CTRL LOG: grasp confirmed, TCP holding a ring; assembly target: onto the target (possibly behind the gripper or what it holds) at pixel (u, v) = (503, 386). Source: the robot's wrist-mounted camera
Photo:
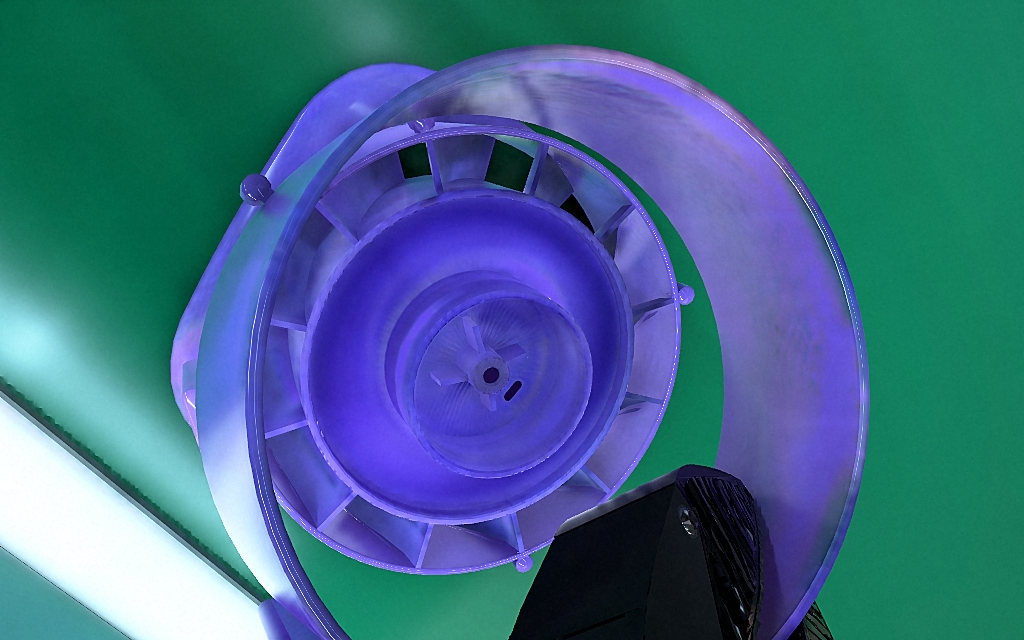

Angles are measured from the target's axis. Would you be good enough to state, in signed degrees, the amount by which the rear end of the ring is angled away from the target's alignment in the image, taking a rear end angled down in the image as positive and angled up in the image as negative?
-18°
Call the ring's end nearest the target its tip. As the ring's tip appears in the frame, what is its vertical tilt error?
Tip tilted down
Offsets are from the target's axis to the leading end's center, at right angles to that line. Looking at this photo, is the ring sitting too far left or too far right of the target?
It's sitting too far left.
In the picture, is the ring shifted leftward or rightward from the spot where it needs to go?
It's shifted leftward.
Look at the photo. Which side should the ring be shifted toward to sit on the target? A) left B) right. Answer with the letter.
B
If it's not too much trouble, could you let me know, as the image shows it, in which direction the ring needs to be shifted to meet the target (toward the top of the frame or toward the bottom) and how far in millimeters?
Toward the bottom of the frame, 8.2 mm
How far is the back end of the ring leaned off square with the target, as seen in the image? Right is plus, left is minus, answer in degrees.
4°
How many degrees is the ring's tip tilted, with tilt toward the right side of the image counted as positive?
-4°
